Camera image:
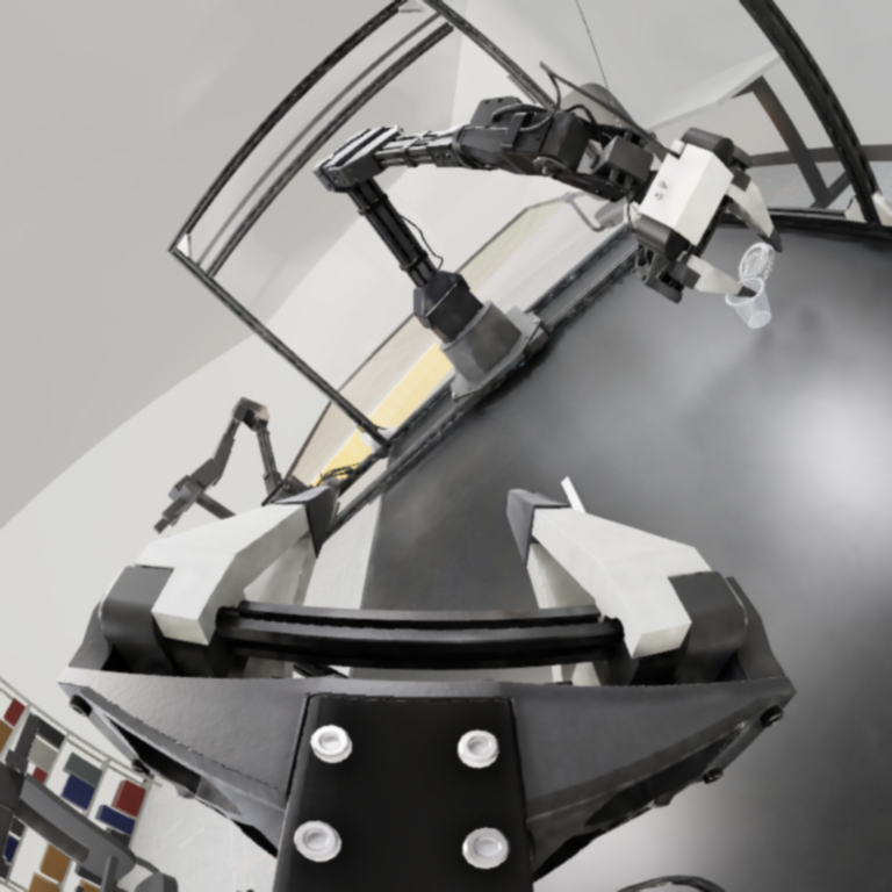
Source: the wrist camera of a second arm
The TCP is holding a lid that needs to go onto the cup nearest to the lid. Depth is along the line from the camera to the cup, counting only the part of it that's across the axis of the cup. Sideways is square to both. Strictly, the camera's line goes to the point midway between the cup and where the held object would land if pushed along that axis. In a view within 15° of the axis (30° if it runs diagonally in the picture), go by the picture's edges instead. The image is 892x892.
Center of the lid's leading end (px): (758, 265)
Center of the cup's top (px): (744, 290)
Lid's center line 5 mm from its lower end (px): (754, 262)
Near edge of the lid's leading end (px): (766, 277)
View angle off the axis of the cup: 62 deg
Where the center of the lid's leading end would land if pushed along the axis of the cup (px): (763, 275)
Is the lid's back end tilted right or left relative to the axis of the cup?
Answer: Left
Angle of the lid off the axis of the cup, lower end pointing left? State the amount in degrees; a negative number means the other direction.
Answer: -23
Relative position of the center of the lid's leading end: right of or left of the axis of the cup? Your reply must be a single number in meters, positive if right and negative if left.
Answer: +0.024
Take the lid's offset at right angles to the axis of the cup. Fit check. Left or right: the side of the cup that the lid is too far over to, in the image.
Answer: Right
